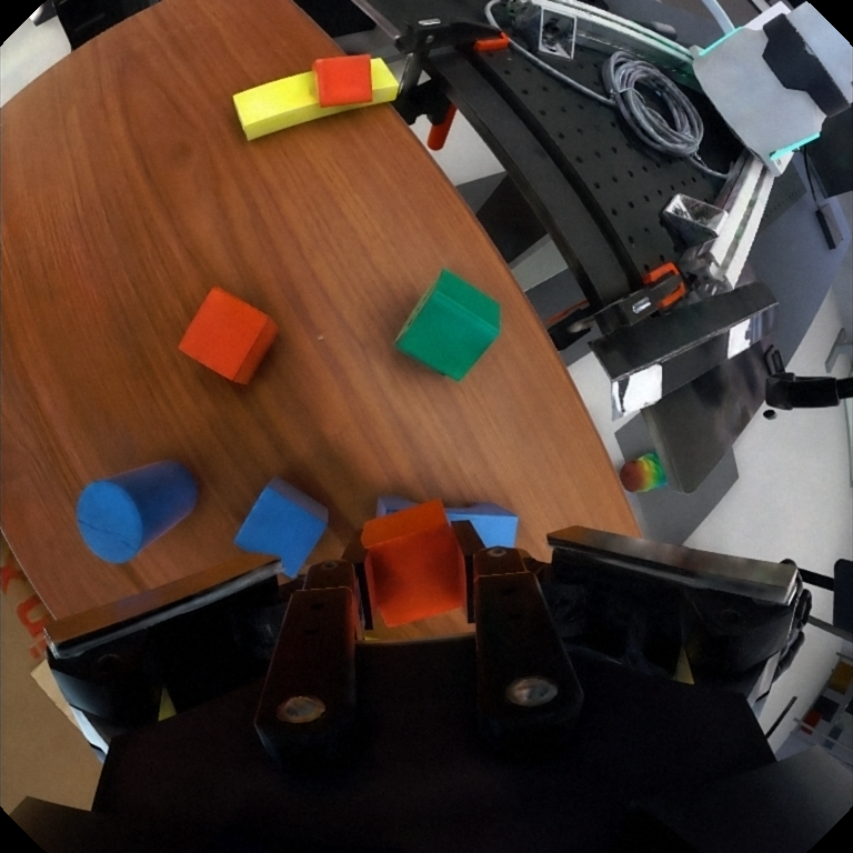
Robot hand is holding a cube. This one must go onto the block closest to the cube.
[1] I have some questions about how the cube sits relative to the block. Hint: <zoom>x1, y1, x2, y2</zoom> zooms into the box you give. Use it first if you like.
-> <zoom>170, 370, 620, 820</zoom>
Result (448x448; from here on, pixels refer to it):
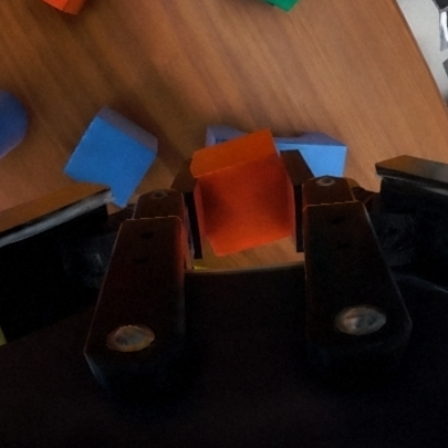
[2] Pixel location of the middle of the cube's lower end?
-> [243, 173]
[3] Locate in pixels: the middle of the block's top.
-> [281, 175]
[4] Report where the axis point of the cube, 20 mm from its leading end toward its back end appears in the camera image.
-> [244, 194]
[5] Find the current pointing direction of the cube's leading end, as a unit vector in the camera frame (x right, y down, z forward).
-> [-0.04, -0.05, 1.00]
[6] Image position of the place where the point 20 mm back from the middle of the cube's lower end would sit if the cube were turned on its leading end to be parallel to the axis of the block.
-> [256, 192]
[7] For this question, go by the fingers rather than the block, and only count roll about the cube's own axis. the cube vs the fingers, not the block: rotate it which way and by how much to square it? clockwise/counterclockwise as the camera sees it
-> clockwise, 13.5°
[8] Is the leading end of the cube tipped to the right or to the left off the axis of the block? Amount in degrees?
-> 11.1° right
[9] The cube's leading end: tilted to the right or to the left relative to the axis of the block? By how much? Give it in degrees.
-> 11.1° right
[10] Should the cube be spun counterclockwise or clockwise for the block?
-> Clockwise
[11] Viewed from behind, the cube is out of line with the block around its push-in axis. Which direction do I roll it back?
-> Clockwise
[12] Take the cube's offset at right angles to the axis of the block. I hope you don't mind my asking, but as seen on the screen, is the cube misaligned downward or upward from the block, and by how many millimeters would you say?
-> Upward, 7.7 mm
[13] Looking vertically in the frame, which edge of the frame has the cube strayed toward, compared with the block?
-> The top edge
